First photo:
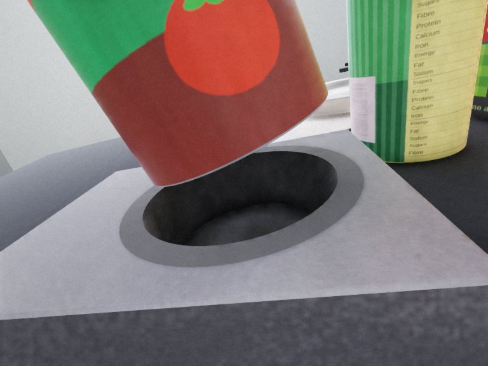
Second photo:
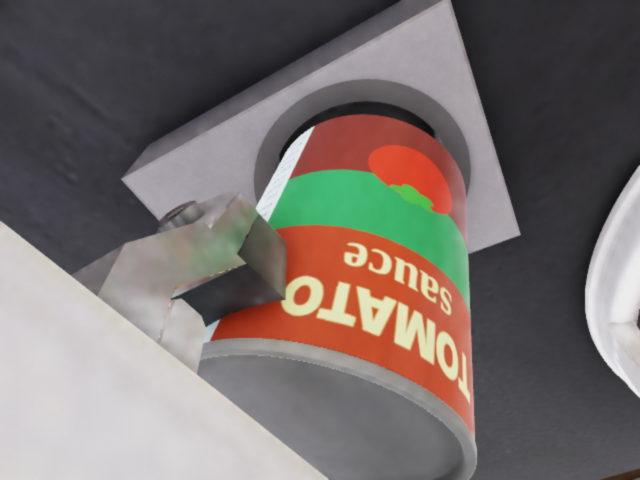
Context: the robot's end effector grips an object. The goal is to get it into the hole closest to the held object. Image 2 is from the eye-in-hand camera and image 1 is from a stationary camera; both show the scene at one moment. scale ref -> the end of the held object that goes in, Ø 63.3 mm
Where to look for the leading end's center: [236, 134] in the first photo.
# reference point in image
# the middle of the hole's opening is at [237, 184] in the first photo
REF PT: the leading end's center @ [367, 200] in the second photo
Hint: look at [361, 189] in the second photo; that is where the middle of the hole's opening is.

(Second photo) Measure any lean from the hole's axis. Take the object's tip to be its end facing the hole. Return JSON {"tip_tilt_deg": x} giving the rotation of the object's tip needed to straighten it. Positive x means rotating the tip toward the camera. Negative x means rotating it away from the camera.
{"tip_tilt_deg": -5}
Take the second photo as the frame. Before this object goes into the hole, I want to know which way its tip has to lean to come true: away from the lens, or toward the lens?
Away from the lens
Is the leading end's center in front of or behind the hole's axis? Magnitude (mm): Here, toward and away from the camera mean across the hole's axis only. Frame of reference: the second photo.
in front, 5 mm
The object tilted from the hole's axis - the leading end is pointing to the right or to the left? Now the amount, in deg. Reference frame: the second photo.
right, 14°
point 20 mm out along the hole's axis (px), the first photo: [223, 129]
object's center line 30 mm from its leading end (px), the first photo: [191, 46]
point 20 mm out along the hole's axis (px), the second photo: [365, 219]
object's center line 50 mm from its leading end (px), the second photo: [338, 320]
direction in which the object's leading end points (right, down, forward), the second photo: [0.23, -0.67, 0.70]
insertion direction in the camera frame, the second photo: [0.01, -0.60, 0.80]
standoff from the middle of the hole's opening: 17 mm
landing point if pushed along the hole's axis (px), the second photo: [363, 177]
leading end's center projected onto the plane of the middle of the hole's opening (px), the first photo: [246, 178]
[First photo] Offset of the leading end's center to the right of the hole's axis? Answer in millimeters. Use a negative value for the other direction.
4
